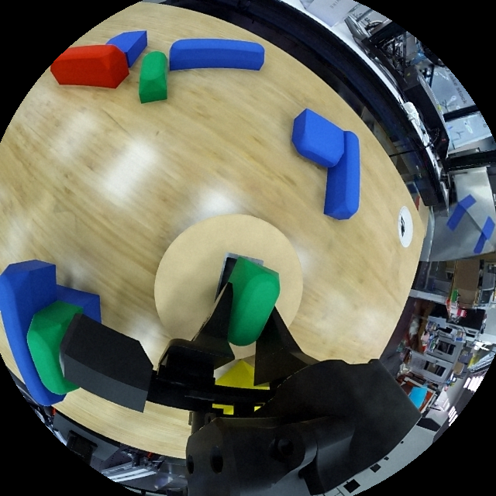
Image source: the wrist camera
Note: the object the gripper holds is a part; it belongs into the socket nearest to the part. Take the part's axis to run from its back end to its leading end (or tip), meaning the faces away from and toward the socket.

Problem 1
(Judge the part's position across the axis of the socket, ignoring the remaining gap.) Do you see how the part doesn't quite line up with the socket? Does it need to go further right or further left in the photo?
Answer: It needs to go further left.
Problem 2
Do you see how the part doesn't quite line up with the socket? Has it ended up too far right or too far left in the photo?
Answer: It's ended up too far right.
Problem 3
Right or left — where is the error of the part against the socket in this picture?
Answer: Right
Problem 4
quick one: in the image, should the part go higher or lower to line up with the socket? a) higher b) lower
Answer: b
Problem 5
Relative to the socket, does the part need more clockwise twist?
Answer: No.
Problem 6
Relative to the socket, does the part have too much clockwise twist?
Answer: Yes.
